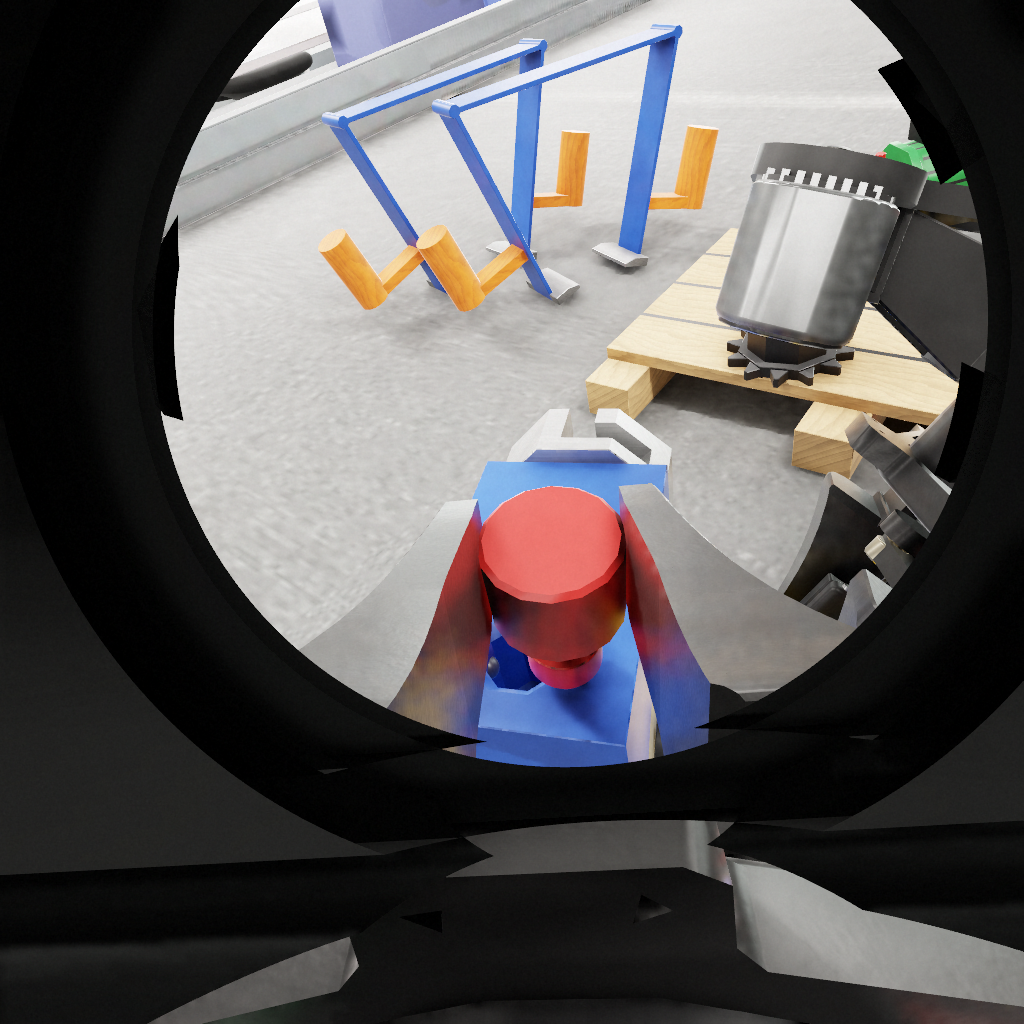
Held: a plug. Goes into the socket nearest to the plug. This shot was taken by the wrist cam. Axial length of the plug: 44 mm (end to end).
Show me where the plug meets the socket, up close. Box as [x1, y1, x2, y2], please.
[300, 410, 670, 780]
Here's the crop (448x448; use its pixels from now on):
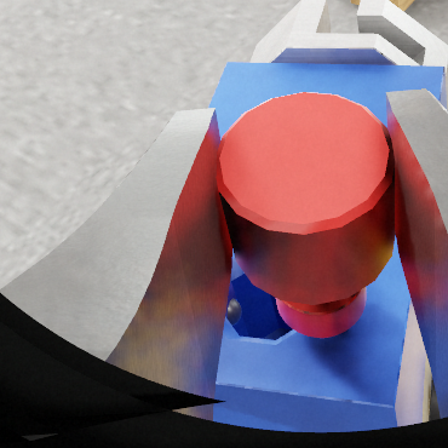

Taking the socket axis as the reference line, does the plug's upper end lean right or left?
right

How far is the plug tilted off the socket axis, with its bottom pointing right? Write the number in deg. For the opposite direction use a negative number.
-2.8

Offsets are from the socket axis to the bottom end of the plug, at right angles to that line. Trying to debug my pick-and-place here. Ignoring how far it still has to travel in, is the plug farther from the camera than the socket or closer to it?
Closer

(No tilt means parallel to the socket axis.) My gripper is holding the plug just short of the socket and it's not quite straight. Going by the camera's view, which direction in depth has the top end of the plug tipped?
Toward the camera

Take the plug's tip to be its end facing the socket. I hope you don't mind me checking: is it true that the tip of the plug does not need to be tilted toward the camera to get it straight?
No
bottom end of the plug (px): x=322, y=307
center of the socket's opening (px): x=266, y=292
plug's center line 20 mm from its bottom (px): x=314, y=246
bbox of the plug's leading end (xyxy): [285, 275, 360, 342]
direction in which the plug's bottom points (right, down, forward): [0.12, 0.66, 0.74]
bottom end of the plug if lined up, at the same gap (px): x=264, y=285
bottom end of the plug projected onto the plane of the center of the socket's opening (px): x=324, y=314
